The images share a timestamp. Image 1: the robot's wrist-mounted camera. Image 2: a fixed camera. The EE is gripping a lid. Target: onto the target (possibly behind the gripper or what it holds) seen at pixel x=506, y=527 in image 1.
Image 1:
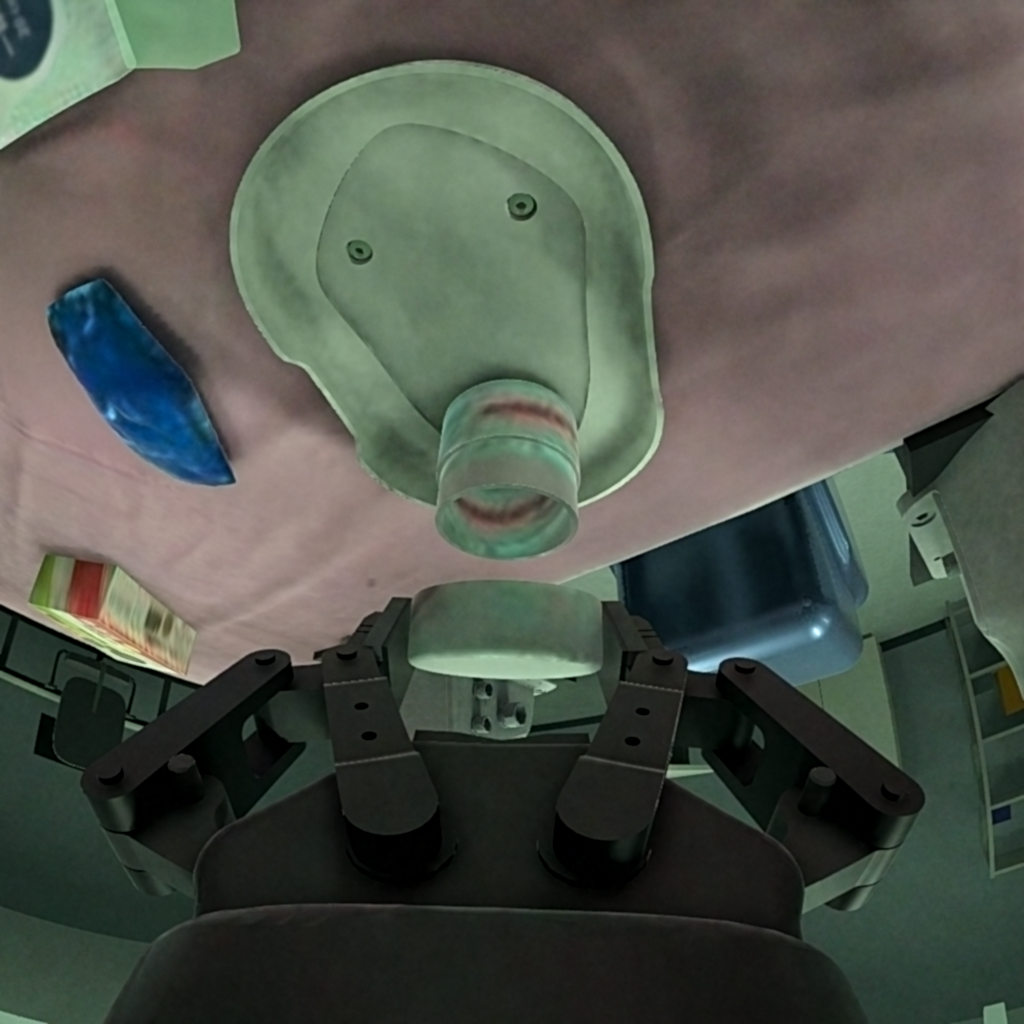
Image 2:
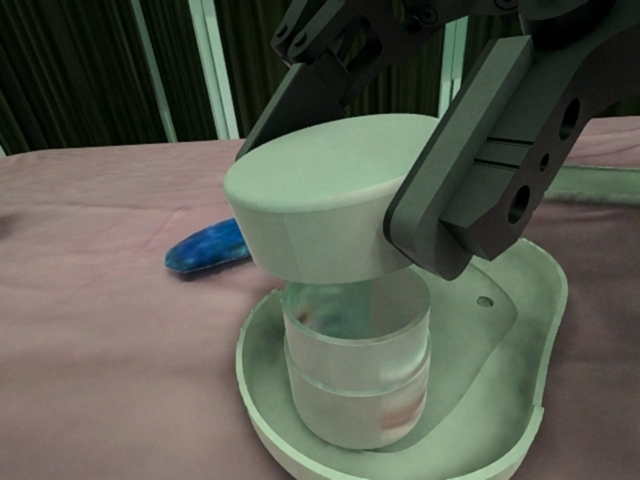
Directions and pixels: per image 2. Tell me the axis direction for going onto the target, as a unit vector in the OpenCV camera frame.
[0.08, 0.88, 0.46]
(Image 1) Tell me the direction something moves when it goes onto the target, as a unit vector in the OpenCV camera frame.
[0.02, -0.84, 0.55]
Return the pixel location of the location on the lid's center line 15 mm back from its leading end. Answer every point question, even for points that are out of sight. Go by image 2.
x=337, y=163
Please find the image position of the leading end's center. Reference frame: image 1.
x=506, y=605
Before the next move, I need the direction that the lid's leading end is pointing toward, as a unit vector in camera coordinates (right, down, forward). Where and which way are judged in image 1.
[0.03, -0.91, 0.41]
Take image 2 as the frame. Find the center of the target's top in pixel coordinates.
x=353, y=290
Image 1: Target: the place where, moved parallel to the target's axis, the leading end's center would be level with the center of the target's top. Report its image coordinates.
x=508, y=530
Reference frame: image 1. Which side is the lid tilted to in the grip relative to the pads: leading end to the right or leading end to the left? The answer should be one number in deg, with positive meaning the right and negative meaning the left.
1
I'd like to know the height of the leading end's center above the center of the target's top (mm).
25.9 mm
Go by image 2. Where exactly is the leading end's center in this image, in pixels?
x=347, y=216
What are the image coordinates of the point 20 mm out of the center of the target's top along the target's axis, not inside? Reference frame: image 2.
x=351, y=232
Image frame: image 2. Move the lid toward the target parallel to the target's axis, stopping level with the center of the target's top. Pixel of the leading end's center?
x=350, y=293
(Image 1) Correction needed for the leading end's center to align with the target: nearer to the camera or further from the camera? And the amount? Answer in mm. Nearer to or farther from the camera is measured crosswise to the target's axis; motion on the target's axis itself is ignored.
Nearer, 1.9 mm
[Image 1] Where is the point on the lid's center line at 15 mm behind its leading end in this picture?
x=505, y=656
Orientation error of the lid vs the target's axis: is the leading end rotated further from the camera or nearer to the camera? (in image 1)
Nearer
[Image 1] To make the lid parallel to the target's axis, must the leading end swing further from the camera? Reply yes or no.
Yes
